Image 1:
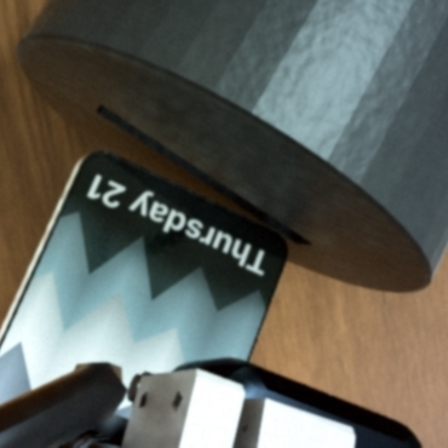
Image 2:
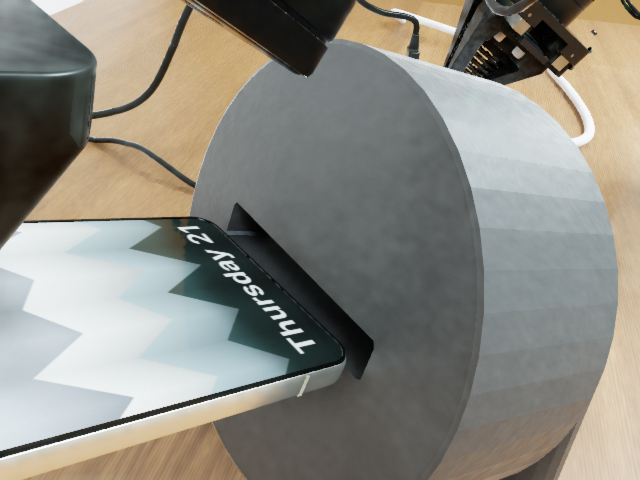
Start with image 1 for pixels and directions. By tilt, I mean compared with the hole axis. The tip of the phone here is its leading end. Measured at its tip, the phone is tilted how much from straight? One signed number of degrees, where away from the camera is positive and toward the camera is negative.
-2°
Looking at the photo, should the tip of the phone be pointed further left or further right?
It should be pointed further right.
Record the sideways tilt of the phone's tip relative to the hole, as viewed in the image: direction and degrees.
Left, 8°
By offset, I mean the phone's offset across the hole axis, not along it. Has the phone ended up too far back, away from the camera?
Yes
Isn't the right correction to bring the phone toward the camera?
Yes
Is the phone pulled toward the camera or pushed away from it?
pushed
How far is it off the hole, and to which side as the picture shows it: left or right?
1 mm to the left
